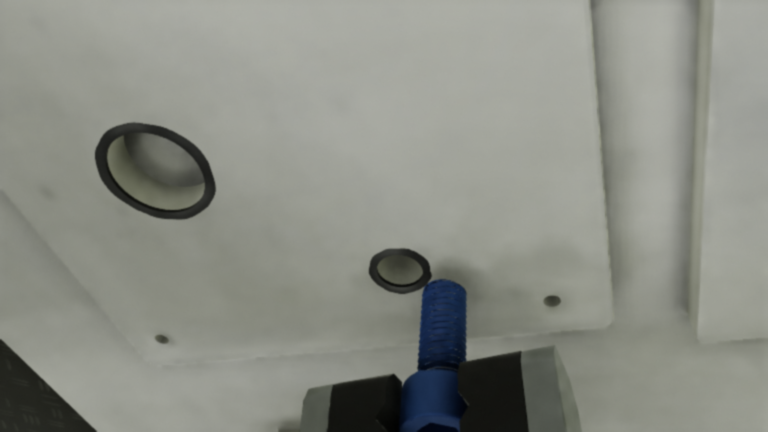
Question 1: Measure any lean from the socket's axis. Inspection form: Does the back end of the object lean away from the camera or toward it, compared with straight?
The back end leans 3.6° away from the camera.
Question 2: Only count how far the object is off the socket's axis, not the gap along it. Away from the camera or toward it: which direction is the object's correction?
Away from the camera.
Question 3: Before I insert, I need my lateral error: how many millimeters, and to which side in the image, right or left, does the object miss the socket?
9 mm, right
